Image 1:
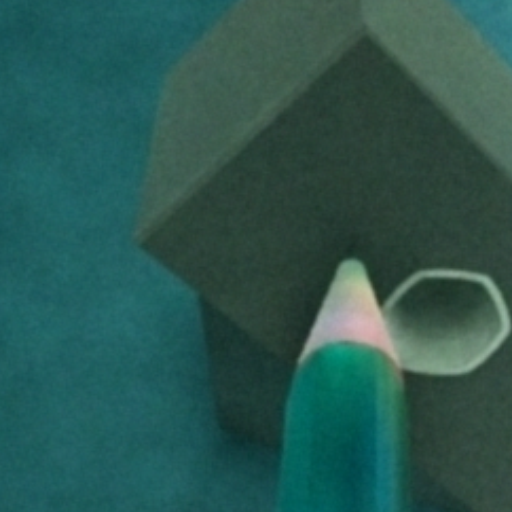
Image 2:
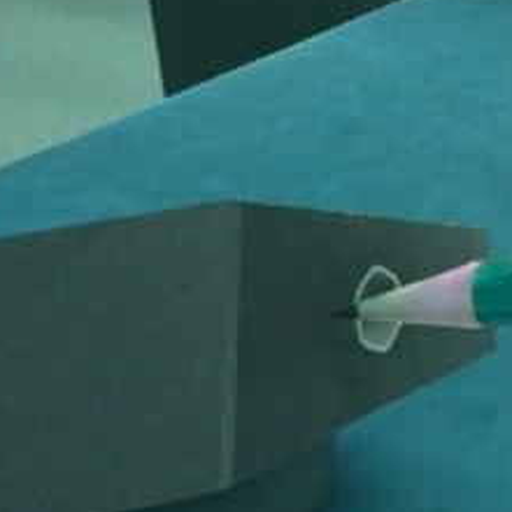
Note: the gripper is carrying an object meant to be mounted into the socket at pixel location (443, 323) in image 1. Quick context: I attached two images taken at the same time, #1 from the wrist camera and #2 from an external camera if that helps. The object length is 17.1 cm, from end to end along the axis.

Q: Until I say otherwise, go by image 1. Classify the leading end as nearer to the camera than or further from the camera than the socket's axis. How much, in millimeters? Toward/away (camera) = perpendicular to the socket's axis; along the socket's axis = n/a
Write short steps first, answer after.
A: Image 1: leading end at [352, 246], socket at [443, 323]
Image 2: leading end at [333, 314], socket at [380, 308]
Let g be the gap along the axis, d the offset away from image 1's camera, and s the offset to the right in image 1
s ≈ -6.1 mm
In image 1 it looks -6.7 mm out along the axis: 0.6 g + 0.8 d + 0.04 s = -6.7
In image 2 it looks -4.1 mm out along the axis: 0.88 g + 0.39 d + 0.28 s = -4.1
Solving: g = 1.3 mm, d = -9.0 mm
So: nearer, 9.0 mm
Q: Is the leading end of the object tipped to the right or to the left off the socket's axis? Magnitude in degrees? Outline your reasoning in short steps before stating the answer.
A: Leading end at [352, 246]
20 mm back along its center line: [346, 433]
If it were straight, that would be at [365, 427]
The difference has a component of 19.4 px to the left
At about 16.7 px/mm, that's 19.4 / 16.7 = 1.2 mm
Its back end leans asin(1.2 / 20) = 3° that way, so its leading end points to the right
So: right, 3 degrees
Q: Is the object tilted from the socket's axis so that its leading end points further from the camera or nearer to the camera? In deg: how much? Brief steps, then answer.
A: If it were straight, the object would be seen about 32° from end-on
It's seen about 34° from end-on
Its back end leans 34 - 32 = 2° further from the camera, so its leading end points nearer to the camera
So: nearer, 2 degrees
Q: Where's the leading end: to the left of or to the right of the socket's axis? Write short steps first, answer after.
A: Leading end at [352, 246], socket at [443, 323]
Gap along the axis ≈ 1.2 mm
Pushed straight in, it lands at [351, 237]
Its miss has a component of 80.7 px to the left
Scale that way ≈ 13.28 px/mm
Offset = 80.7 / 13.28 = 6.1 mm
So: left
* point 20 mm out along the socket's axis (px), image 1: [473, 505]
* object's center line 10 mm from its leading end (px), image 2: [431, 300]
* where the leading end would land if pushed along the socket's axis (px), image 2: [321, 316]
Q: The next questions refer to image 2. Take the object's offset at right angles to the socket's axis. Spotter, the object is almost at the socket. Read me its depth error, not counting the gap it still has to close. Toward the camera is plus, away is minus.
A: +10.7 mm
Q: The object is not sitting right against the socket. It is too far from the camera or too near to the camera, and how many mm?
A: Too near to the camera, by 10.7 mm.
